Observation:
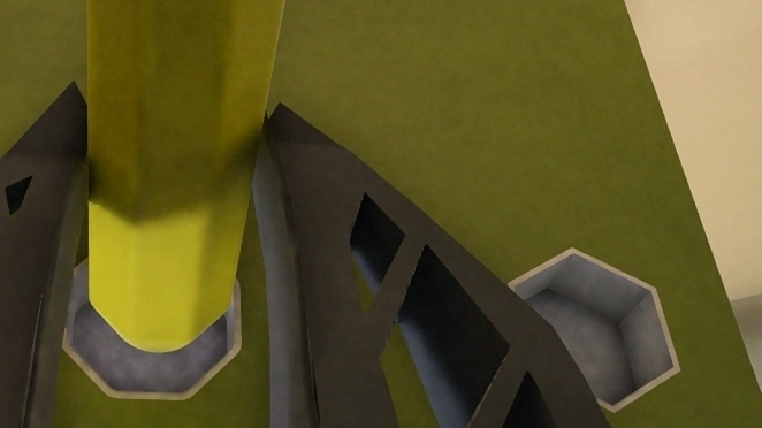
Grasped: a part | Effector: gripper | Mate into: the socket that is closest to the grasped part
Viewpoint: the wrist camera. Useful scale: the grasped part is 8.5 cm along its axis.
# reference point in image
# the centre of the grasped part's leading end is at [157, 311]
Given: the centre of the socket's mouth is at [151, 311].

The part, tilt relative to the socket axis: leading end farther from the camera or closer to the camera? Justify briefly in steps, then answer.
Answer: Leading end at [157, 311]
30 mm back along its center line: [171, 156]
If it were straight, that would be at [165, 187]
The difference has a component of 32.7 px farther from the camera
At about 7.91 px/mm, that's 32.7 / 7.91 = 4.1 mm
Its tail end leans asin(4.1 / 30) = 8° that way, so its leading end points closer to the camera
Final answer: Closer
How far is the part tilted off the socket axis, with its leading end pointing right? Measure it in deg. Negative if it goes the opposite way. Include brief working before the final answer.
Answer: Leading end at [157, 311]
30 mm back along its center line: [171, 156]
If it were straight, that would be at [165, 187]
The difference has a component of 4.6 px right
At about 9.44 px/mm, that's 4.6 / 9.44 = 0.5 mm
Its tail end leans asin(0.5 / 30) = 1° that way, so its leading end points left
Final answer: -1
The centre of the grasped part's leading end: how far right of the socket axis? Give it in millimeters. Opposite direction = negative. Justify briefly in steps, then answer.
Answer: Leading end at [157, 311], socket at [151, 311]
Gap along the axis ≈ 0.8 mm
Pushed straight in, it lands at [157, 314]
Its miss has a component of 6.2 px right
Scale that way ≈ 7.68 px/mm
Offset = 6.2 / 7.68 = 0.8 mm
Final answer: 0.8
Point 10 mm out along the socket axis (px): [153, 276]
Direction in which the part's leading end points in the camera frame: [-0.06, 0.69, 0.72]
